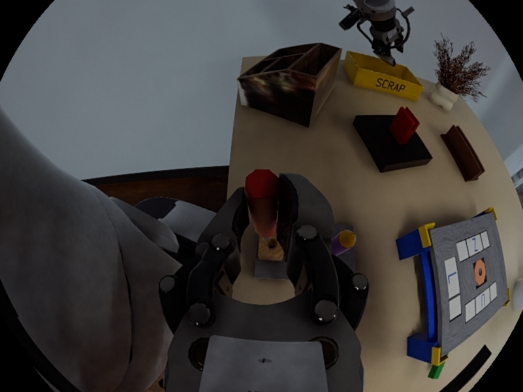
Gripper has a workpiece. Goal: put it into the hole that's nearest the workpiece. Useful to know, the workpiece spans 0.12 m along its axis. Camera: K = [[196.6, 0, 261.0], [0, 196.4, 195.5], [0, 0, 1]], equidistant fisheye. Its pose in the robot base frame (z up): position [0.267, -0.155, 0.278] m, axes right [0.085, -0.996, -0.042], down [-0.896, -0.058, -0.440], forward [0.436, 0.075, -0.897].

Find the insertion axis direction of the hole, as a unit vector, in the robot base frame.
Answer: [0.00, 0.00, -1.00]
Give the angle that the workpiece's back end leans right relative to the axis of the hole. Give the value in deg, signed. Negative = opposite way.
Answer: 0
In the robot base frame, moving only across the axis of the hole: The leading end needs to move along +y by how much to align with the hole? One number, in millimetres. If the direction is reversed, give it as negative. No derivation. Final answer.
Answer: -5.4
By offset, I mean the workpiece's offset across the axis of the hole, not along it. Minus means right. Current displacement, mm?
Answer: 5.3 mm
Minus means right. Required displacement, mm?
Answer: -5.3 mm
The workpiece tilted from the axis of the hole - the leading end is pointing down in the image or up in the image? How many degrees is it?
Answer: 0 degrees
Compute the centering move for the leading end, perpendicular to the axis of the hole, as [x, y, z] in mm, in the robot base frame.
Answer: [-1.0, -5.4, 0.0]
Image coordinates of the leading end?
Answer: [266, 238]
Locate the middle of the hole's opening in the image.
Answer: [271, 244]
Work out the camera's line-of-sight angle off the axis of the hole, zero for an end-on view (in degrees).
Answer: 12
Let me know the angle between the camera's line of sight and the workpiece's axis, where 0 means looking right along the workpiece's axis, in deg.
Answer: 14
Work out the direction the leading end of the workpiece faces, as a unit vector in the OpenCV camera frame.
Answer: [0.05, 0.44, 0.90]
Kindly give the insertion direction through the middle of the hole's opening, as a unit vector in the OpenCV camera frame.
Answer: [0.04, 0.44, 0.90]
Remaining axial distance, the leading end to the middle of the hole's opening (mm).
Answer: Can't tell exactly from nearly end-on: about 10 to 35 mm. A look from the side would help.
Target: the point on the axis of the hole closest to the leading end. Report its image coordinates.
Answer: [271, 239]
